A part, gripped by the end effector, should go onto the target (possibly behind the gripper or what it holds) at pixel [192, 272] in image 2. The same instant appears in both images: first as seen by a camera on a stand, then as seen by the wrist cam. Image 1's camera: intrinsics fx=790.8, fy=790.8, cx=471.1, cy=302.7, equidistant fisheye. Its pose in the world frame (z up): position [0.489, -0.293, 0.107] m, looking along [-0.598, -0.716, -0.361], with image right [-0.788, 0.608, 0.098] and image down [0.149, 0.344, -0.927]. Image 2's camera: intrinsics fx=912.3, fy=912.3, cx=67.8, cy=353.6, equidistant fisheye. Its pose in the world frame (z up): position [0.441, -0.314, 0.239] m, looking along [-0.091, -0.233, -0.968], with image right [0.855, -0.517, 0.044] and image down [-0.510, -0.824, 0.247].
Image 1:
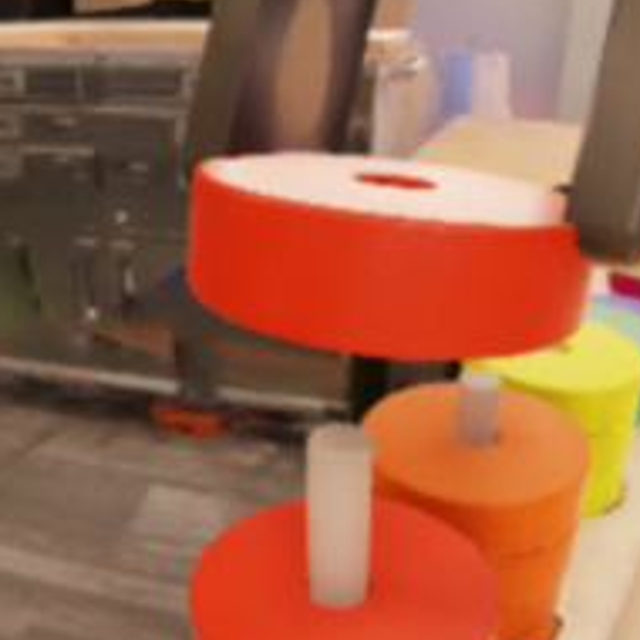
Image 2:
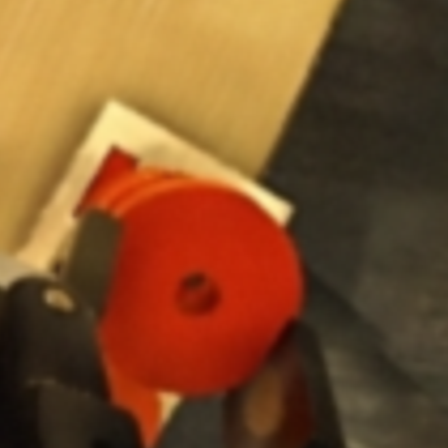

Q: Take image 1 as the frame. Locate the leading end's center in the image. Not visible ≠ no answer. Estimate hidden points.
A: (386, 290)

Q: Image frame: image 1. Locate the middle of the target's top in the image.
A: (340, 437)

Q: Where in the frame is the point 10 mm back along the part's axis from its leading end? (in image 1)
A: (398, 184)

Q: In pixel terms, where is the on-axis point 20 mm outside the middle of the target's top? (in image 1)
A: (347, 253)

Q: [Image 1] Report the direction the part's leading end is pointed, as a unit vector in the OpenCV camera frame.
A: [-0.14, 0.95, 0.27]

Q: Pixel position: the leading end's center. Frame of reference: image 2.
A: (188, 279)

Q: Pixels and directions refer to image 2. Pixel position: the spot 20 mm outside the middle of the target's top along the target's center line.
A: (212, 290)

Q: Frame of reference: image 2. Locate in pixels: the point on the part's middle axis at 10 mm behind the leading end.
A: (195, 294)

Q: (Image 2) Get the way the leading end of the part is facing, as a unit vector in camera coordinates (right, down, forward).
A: [0.01, -0.33, 0.94]

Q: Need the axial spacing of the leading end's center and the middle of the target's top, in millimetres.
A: 17.1 mm

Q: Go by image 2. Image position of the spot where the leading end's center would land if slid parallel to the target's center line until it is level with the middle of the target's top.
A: (173, 264)

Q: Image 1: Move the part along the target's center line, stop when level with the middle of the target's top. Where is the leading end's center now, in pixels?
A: (377, 447)

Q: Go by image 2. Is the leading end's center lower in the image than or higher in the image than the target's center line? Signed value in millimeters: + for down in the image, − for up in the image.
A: -1.5

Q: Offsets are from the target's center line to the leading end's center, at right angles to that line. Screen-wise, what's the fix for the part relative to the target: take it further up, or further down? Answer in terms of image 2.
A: Take it further down on the screen.

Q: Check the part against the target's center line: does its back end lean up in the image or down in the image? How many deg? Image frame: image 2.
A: down, 5 degrees

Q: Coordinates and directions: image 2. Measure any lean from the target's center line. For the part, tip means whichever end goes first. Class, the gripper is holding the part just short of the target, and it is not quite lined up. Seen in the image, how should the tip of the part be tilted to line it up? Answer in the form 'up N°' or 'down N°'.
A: down 5°

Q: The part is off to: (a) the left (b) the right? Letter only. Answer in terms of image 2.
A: a

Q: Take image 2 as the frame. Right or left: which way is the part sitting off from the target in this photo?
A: left

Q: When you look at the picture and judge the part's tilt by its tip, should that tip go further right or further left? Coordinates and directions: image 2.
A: The tip should go further left.

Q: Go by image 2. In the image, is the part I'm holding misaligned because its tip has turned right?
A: Yes
